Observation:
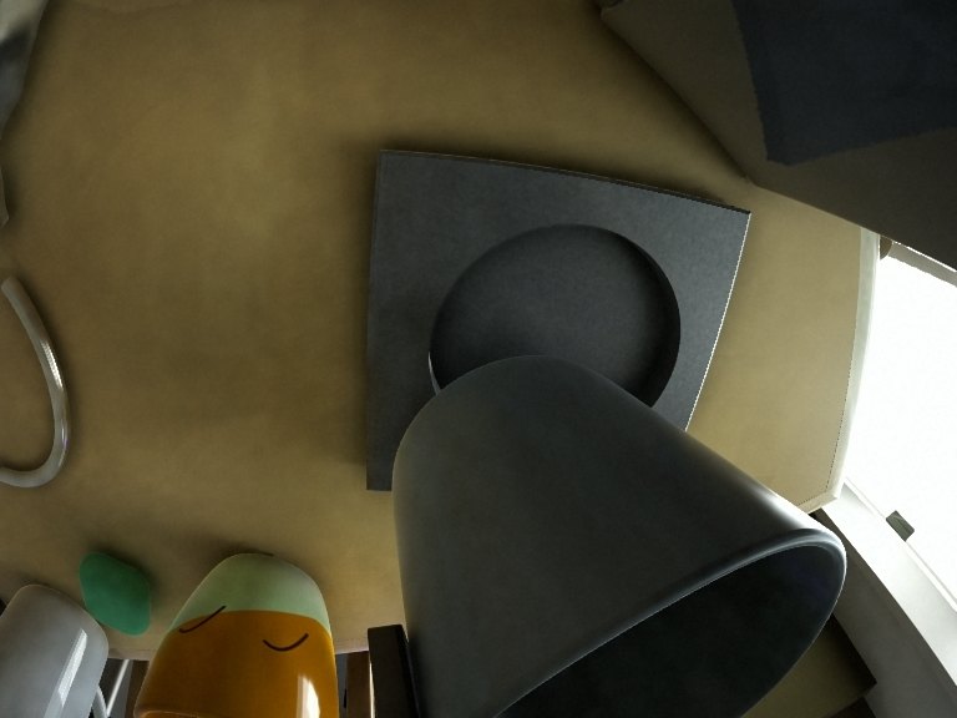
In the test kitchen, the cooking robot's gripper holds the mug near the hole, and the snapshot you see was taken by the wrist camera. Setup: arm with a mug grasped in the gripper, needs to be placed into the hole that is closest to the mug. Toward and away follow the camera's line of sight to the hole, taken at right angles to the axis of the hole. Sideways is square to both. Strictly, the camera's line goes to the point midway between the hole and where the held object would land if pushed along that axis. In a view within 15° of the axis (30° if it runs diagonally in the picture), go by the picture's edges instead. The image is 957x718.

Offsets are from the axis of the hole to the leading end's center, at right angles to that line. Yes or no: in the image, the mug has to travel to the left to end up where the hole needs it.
No

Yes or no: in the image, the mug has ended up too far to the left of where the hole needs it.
Yes

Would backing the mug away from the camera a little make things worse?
Yes

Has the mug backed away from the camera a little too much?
Yes

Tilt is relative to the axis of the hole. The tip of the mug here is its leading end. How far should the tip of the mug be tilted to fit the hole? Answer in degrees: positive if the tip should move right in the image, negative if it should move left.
+10°

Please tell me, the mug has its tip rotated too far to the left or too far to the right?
Too far to the left.
